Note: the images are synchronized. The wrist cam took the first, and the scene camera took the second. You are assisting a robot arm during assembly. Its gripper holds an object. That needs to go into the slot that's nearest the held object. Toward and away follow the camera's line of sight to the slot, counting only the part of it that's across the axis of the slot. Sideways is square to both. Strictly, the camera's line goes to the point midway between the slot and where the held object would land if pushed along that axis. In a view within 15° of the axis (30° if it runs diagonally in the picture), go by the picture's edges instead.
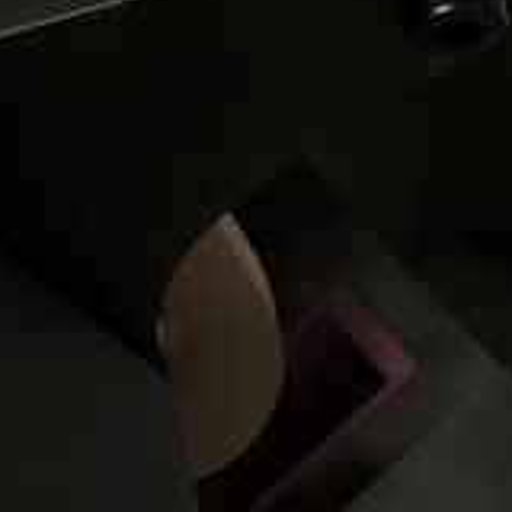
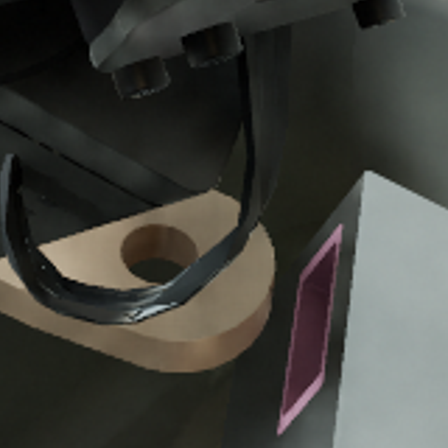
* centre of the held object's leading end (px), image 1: [200, 449]
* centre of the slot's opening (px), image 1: [250, 441]
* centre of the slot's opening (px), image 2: [310, 326]
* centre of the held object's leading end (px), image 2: [268, 305]
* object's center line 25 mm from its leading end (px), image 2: [65, 241]
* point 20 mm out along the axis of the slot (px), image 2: [161, 259]
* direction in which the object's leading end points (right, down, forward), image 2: [0.95, 0.30, 0.09]
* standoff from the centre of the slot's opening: 7.1 mm
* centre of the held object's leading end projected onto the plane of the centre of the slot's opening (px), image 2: [320, 329]
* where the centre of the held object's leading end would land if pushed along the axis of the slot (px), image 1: [242, 492]
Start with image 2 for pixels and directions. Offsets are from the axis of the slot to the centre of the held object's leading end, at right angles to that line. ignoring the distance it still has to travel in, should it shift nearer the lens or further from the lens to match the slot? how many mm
further from the lens, 4.4 mm
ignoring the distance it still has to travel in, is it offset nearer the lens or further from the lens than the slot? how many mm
nearer the lens, 4.4 mm
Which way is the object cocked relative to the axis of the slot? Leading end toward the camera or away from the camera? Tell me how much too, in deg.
toward, 21°
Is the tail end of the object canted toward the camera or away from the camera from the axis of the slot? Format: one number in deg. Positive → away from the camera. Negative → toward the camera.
21
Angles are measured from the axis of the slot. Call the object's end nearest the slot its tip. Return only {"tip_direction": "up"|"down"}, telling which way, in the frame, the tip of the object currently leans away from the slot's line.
{"tip_direction": "up"}
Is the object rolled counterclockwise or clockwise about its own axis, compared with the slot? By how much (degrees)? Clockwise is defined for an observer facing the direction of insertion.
clockwise, 16°
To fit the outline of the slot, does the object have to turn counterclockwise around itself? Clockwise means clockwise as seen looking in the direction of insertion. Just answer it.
yes
